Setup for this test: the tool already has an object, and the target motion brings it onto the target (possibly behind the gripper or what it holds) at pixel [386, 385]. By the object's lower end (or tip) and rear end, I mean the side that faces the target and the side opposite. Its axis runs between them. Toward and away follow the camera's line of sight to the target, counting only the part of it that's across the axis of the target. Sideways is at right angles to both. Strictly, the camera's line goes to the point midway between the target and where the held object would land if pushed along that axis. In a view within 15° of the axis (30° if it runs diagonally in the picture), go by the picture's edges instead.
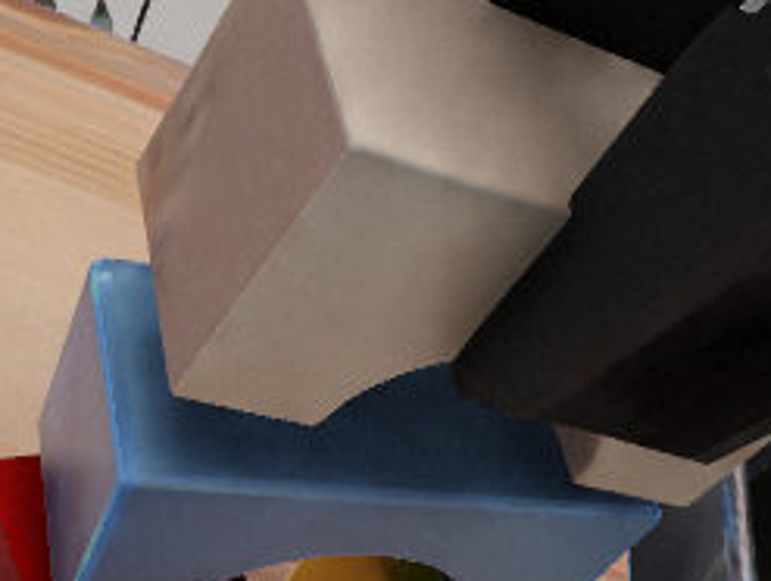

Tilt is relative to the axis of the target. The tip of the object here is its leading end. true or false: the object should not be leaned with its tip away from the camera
false

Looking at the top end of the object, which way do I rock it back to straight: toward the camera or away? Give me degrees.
Toward the camera, 6°

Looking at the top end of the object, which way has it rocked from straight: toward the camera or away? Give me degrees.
Away from the camera, 6°

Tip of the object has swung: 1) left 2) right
1
